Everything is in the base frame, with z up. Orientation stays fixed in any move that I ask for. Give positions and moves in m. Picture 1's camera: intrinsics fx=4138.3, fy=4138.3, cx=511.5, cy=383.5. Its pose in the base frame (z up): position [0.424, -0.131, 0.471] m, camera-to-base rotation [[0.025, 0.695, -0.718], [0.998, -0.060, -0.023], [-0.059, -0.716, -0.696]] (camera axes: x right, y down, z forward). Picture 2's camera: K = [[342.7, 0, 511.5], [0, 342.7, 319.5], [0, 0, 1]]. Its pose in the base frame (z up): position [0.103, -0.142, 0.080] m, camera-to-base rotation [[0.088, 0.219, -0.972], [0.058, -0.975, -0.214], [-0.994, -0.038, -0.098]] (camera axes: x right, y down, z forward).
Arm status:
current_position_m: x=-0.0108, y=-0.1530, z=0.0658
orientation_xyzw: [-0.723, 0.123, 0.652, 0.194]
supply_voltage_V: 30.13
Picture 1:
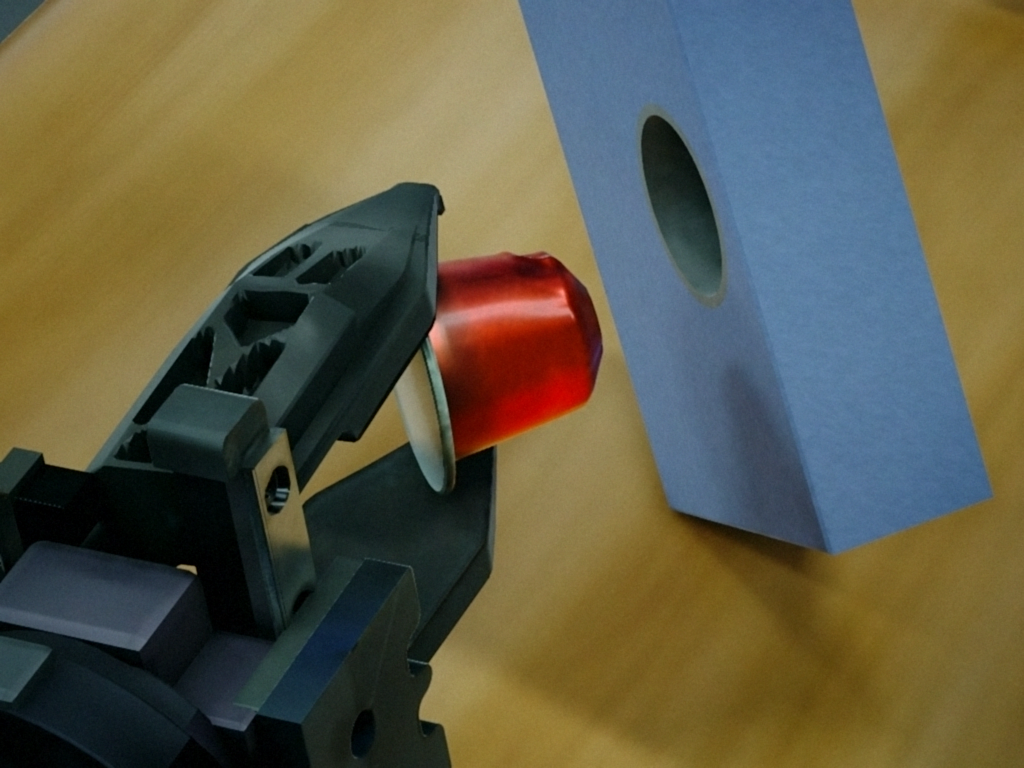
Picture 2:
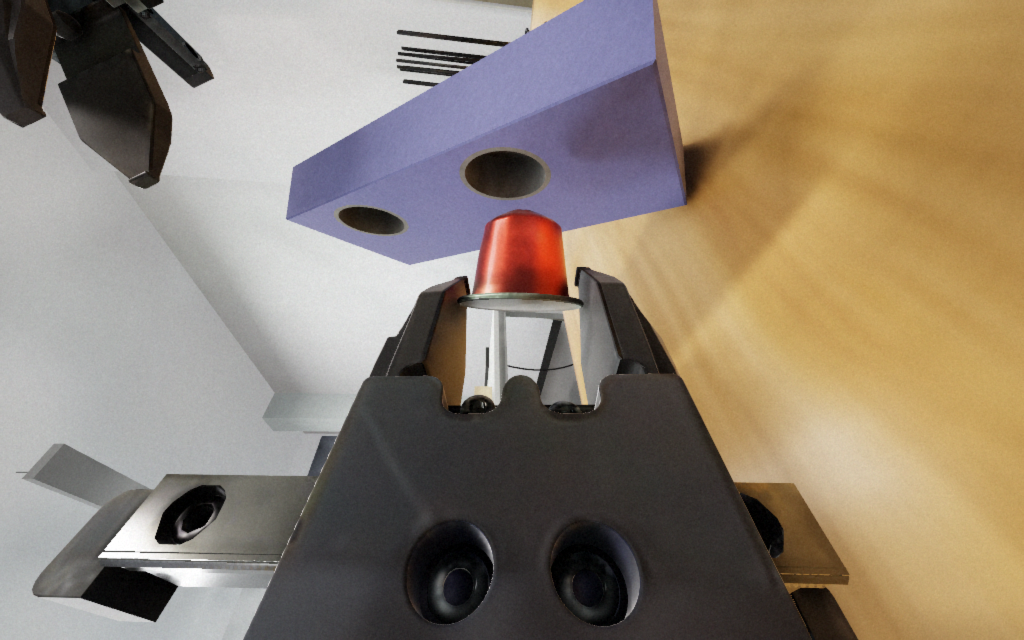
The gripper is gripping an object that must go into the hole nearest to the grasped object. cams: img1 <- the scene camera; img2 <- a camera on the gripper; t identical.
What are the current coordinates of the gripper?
x=-0.0108, y=-0.1530, z=0.0658

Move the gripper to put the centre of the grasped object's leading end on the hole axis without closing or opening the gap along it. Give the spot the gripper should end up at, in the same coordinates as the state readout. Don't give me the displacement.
x=-0.0215, y=-0.1573, z=0.0706
